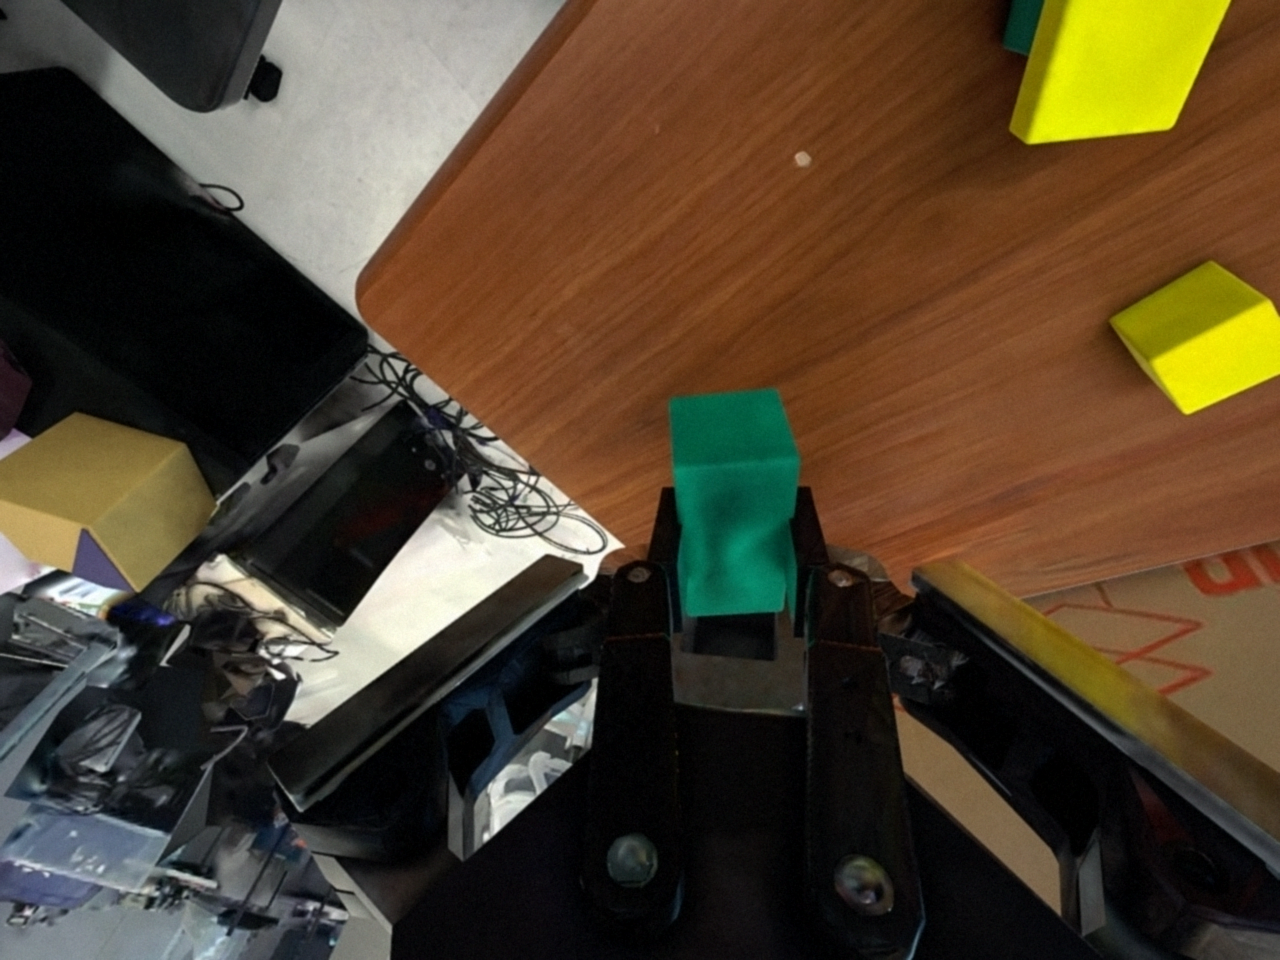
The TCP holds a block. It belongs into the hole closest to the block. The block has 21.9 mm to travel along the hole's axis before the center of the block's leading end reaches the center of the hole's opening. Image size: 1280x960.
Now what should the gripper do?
Turn the block 10 deg clockwise, as seen from its back end. Then slide it straight in.

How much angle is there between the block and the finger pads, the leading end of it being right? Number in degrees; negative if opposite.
0

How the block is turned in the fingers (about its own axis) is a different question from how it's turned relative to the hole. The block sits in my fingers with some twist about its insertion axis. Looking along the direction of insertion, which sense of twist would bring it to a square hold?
Clockwise

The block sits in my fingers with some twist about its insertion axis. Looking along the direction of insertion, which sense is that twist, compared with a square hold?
Counterclockwise

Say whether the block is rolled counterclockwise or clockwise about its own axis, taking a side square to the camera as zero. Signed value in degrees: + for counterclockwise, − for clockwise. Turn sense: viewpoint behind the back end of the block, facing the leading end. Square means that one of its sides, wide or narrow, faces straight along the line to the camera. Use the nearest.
+6

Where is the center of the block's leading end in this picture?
(729,575)

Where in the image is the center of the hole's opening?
(730,613)

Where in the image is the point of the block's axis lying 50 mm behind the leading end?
(729,456)

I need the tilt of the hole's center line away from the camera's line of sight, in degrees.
33 deg

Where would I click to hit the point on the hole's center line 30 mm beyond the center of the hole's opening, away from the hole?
(728,559)

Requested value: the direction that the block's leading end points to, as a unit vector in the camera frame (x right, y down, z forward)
[0.11, 0.73, 0.67]

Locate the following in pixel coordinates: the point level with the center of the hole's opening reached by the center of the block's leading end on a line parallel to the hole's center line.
(730,613)
